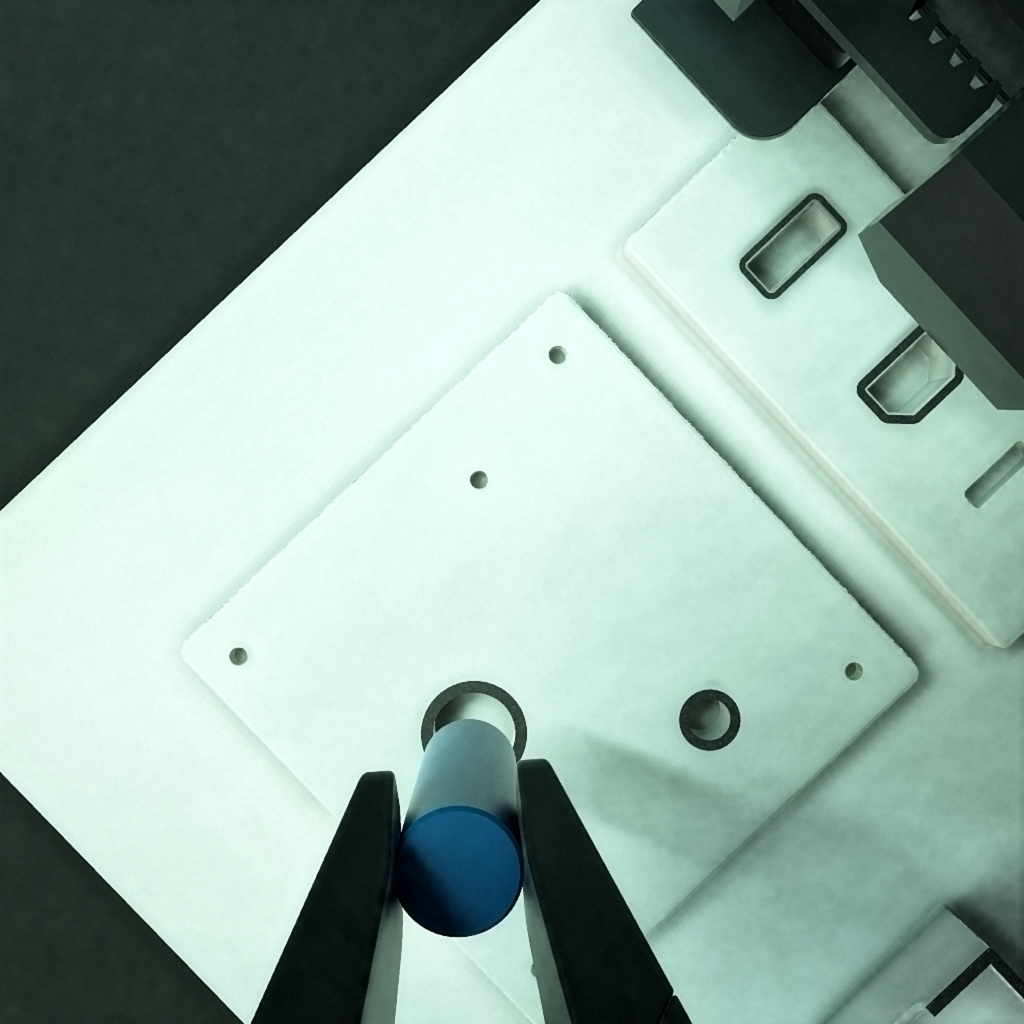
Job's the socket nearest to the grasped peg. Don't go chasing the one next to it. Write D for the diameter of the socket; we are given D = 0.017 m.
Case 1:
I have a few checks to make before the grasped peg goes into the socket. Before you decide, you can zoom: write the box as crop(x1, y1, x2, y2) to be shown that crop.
crop(290, 560, 650, 920)
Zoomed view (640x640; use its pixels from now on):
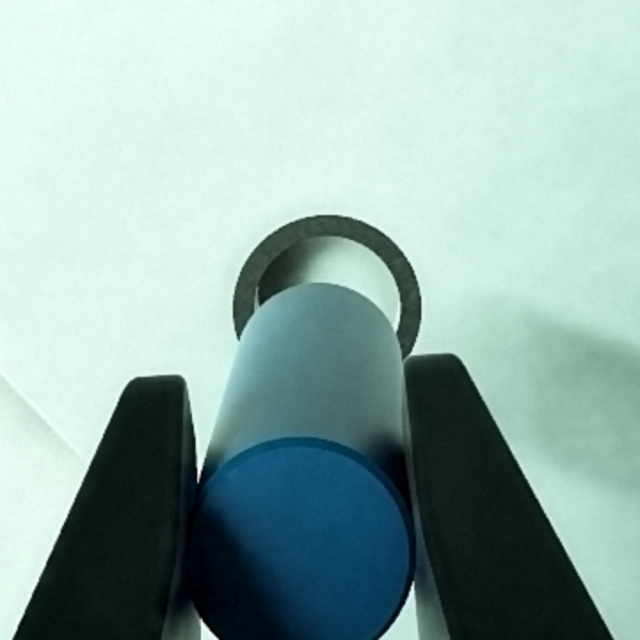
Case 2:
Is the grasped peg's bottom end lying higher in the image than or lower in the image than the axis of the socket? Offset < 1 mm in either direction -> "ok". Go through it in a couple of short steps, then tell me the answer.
Leading end at (318, 364), socket at (327, 309)
Gap along the axis ≈ 39.1 mm
Pushed straight in, it lands at (328, 273)
Its miss has a component of 35.4 px toward the top of the picture
Scale that way ≈ 8.54 px/mm
Offset = 35.4 / 8.54 = 4.1 mm
=> Higher
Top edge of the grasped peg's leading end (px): (318, 281)
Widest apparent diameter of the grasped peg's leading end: 167 px
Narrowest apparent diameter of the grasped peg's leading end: 165 px
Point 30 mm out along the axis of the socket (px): (320, 381)
